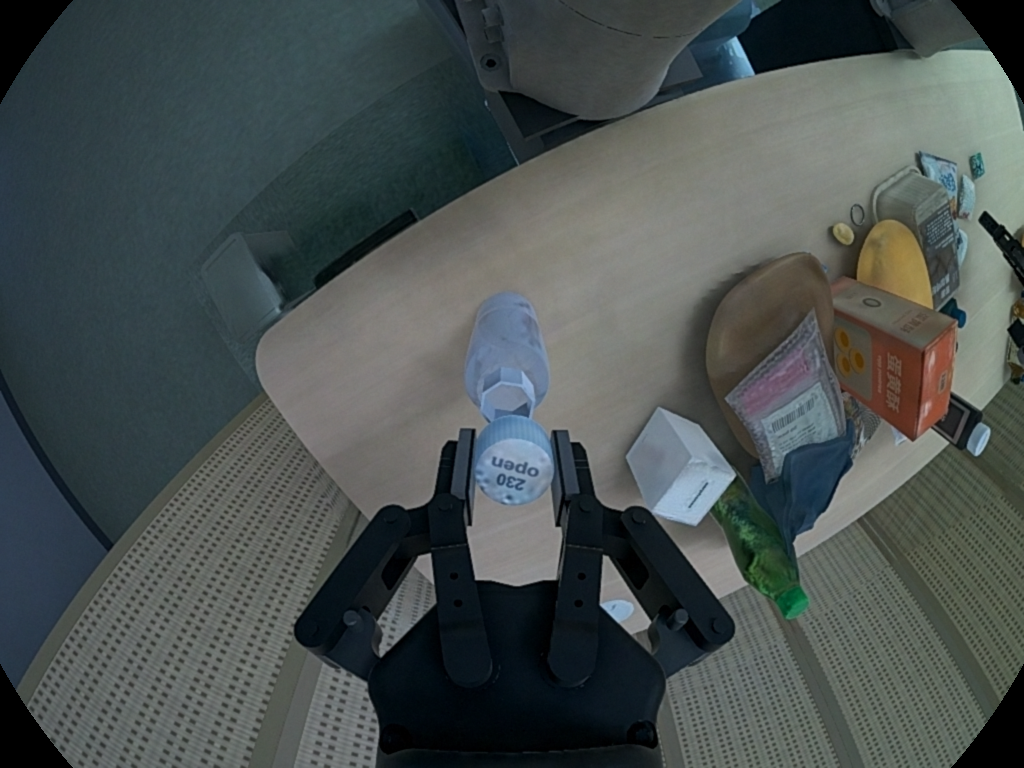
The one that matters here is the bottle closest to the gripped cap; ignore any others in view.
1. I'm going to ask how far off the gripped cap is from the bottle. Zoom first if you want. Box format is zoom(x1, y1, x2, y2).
zoom(420, 300, 600, 480)
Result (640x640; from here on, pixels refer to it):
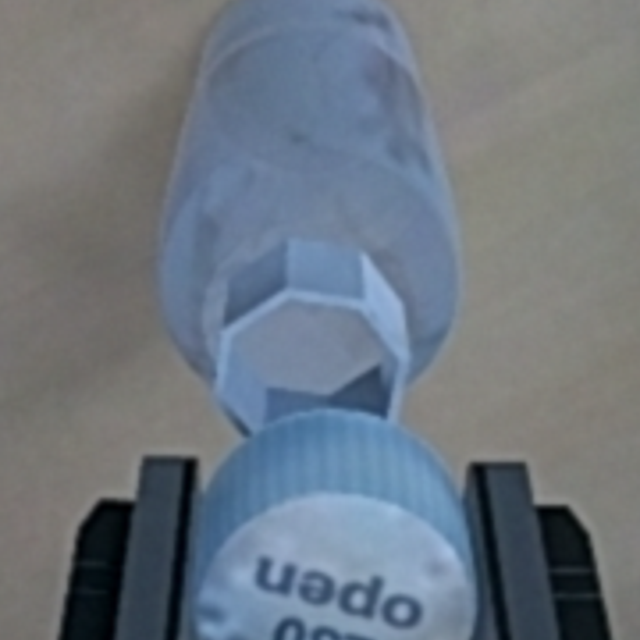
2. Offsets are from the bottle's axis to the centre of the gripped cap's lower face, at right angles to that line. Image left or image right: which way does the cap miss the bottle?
Image right
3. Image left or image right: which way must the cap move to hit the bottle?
Image left
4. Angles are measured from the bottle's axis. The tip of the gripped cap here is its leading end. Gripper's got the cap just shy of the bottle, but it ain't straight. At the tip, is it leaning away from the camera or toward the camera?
Away
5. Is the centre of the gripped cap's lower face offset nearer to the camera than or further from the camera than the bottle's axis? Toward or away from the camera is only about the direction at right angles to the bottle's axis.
further
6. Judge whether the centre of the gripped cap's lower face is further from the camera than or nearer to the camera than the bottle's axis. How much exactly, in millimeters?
7.7 mm further
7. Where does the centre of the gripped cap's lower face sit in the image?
(331, 530)
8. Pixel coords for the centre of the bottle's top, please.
(310, 379)
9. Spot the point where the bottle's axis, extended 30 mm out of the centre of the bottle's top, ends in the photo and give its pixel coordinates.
(311, 493)
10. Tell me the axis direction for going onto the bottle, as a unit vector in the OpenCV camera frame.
[-0.01, -0.41, 0.91]
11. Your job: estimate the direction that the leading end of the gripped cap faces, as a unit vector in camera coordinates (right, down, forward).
[-0.02, -0.30, 0.95]
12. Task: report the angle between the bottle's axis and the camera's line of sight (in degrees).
28
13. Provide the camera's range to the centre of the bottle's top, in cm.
20.1 cm
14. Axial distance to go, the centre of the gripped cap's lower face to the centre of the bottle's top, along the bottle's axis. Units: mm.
26.8 mm
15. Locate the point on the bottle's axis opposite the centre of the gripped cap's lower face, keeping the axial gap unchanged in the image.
(311, 479)
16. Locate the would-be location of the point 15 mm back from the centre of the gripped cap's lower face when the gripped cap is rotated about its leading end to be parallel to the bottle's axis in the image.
(333, 600)
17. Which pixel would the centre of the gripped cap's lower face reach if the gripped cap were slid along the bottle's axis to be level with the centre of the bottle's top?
(328, 426)
